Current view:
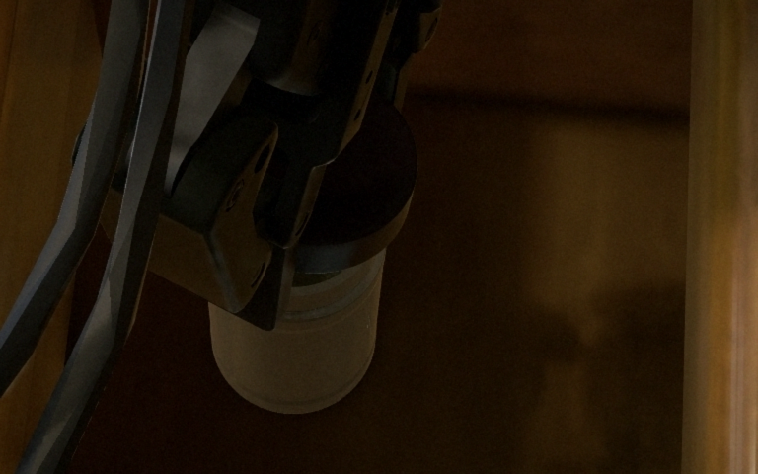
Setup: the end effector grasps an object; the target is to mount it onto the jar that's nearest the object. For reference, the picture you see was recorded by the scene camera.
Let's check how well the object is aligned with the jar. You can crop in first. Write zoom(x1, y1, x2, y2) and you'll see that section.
zoom(150, 80, 500, 430)
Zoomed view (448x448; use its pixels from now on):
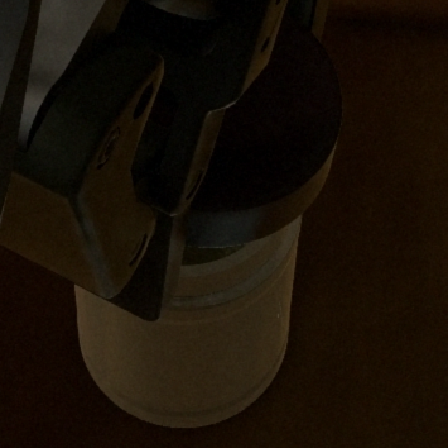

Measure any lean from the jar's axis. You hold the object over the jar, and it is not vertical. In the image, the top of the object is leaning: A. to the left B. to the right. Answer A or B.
B

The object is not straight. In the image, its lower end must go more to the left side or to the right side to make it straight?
right

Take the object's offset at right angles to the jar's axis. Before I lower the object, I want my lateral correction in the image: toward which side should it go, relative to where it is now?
The left.

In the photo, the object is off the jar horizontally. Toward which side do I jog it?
The left side

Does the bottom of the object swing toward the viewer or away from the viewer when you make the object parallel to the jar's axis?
Away

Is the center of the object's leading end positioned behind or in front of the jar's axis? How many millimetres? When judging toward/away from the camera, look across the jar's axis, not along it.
0.2 mm in front

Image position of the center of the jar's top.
[183, 170]

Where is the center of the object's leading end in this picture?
[200, 133]

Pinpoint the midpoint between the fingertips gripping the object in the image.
[180, 180]

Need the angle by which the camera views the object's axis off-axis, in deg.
34

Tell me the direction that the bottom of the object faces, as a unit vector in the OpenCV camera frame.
[-0.14, 0.52, 0.84]

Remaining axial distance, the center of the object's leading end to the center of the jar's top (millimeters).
17.4 mm

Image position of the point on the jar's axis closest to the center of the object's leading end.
[182, 132]

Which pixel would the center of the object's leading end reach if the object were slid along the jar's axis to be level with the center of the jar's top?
[201, 171]

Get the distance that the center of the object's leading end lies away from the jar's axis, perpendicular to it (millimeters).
3.0
